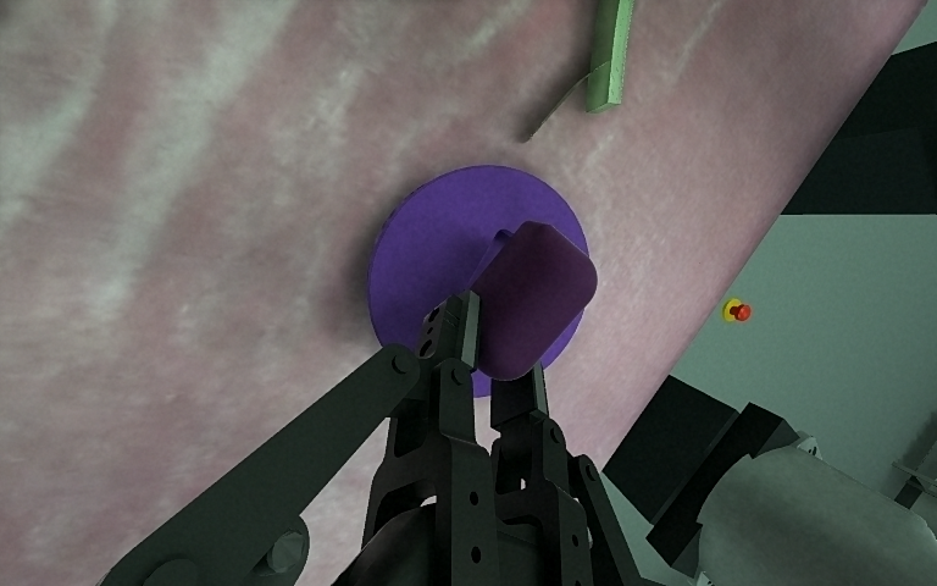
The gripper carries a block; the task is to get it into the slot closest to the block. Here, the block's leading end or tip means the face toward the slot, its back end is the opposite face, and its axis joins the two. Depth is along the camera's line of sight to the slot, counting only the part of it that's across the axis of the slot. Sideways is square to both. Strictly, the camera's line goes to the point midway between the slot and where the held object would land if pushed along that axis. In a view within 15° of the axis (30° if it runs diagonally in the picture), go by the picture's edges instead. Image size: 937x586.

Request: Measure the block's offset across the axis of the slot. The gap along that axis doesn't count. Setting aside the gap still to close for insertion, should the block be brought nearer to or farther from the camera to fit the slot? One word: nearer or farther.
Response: farther

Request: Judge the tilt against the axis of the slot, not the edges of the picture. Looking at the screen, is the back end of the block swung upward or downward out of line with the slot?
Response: downward

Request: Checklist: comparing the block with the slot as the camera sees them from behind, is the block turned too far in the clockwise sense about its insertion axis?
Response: Yes

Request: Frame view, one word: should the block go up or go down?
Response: down

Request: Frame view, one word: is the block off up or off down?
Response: up
